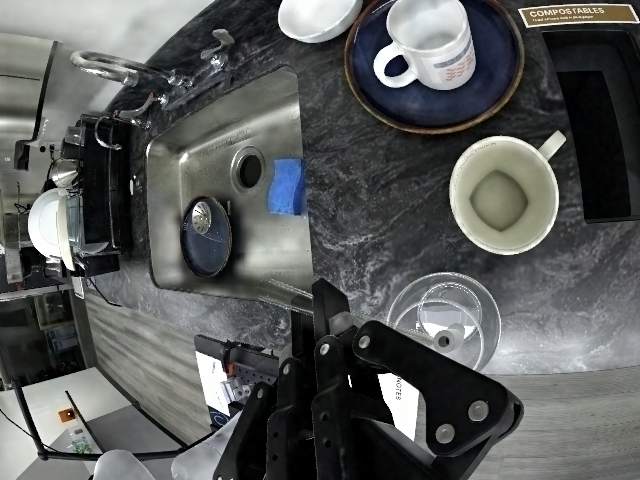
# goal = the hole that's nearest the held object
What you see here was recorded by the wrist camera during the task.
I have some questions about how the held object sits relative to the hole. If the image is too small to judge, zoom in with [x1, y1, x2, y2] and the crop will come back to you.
[390, 280, 490, 380]
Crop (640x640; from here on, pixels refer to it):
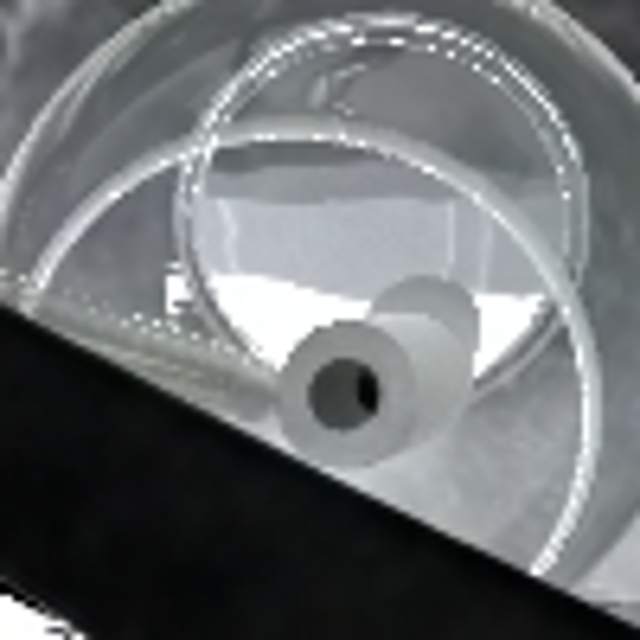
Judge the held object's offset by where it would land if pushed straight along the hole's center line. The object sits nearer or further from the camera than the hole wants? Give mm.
Further, 9 mm.
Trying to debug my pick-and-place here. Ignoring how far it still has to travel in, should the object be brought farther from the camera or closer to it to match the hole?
Closer
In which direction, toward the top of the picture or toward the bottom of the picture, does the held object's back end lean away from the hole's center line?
up
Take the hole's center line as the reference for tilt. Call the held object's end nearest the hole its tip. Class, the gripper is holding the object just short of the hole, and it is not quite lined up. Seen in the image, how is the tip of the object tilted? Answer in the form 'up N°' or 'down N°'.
down 8°
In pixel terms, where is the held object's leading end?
(253, 389)
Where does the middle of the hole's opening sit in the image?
(344, 395)
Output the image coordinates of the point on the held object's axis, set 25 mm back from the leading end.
(198, 374)
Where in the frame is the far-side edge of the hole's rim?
(309, 401)
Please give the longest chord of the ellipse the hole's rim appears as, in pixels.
75
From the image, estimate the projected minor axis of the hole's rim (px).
71
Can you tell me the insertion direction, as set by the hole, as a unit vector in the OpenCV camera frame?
[0.64, 0.24, 0.73]
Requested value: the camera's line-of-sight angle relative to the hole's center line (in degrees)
17
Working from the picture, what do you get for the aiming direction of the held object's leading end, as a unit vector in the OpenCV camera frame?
[0.62, 0.37, 0.69]
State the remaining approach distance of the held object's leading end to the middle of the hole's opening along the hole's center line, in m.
Can't tell exactly at this size: roughly 0.005 to 0.037 m. A closer look would settle it.
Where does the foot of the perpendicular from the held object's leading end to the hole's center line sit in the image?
(309, 402)
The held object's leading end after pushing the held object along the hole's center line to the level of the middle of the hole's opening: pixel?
(290, 383)
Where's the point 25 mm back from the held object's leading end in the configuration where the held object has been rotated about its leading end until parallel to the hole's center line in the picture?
(195, 398)
